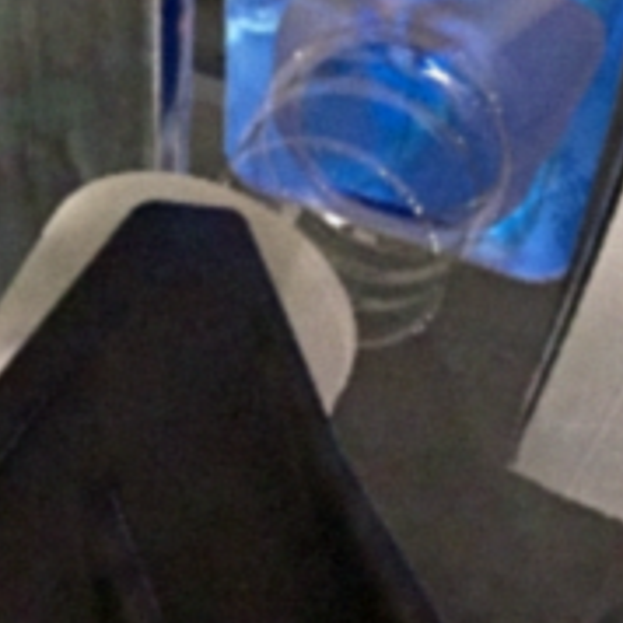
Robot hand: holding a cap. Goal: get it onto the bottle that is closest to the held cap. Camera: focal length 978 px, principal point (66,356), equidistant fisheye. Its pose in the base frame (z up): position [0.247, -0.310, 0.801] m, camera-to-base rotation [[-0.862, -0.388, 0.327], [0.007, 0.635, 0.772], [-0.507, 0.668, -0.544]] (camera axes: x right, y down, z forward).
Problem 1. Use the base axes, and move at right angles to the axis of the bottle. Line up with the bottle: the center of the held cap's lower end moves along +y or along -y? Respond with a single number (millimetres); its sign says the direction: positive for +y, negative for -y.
-1.5

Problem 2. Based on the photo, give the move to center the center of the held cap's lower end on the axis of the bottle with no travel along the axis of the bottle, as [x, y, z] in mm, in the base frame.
[-10.7, -1.5, 0.0]

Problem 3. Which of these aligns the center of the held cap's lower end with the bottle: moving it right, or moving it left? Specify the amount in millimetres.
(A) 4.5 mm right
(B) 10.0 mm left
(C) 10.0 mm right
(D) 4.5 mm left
C

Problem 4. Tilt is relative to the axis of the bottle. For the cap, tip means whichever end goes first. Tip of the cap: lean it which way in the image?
Right

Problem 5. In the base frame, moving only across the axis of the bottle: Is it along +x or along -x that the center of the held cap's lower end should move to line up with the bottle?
-x

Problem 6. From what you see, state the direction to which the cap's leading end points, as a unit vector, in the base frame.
[0.08, -0.02, -1.00]

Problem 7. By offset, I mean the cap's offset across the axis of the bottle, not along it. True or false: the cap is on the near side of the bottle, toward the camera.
False

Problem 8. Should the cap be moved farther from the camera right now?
No

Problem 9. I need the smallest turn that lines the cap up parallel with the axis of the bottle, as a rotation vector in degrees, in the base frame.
[1, 4, 0]

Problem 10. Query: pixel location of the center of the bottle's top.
(321,253)

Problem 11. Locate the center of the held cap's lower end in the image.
(195,305)

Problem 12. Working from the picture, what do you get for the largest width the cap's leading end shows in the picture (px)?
333 px

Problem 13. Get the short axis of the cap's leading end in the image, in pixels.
215 px

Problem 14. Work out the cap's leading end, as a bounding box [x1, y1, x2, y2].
[47, 169, 356, 416]

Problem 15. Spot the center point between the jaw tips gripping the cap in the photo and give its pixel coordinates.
(99,308)

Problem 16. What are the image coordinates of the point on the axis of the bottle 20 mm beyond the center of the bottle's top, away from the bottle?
(262,358)

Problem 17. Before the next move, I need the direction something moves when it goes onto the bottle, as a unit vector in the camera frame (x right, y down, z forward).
[0.51, -0.67, 0.54]

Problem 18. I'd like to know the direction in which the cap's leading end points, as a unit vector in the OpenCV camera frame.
[0.44, -0.71, 0.55]

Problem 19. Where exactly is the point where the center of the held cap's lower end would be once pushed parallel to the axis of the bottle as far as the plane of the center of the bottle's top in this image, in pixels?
(244,231)

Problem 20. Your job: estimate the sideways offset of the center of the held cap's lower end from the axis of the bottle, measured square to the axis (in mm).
10.8 mm
